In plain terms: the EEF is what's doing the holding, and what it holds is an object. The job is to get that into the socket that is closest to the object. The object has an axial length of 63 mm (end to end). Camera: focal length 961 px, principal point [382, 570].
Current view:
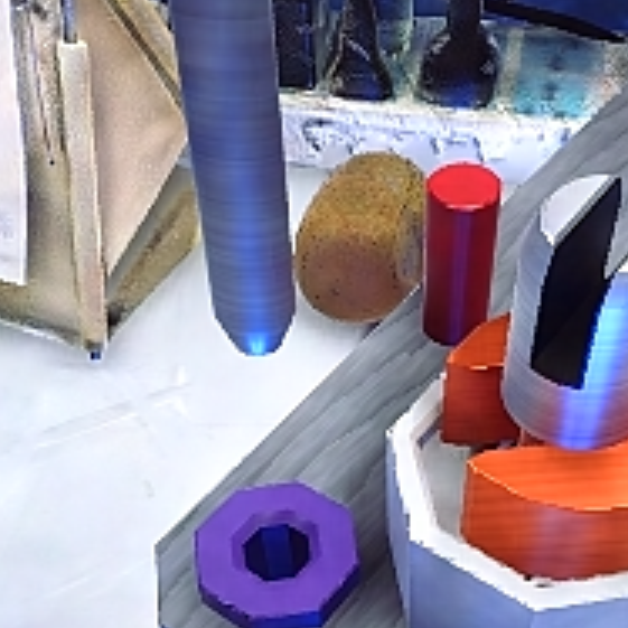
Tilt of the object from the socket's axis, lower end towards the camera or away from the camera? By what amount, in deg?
Towards, 14°
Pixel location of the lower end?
[259, 346]
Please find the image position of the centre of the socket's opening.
[275, 546]
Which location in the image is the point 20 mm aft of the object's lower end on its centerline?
[231, 99]
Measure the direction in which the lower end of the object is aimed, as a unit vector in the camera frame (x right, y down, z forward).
[0.01, 0.73, 0.68]
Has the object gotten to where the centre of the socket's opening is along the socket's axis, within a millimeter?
No
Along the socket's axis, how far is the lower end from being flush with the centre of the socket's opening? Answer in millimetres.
30.0 mm
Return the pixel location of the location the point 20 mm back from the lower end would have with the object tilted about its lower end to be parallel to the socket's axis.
[225, 131]
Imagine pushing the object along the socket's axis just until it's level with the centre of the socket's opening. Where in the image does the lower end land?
[290, 544]
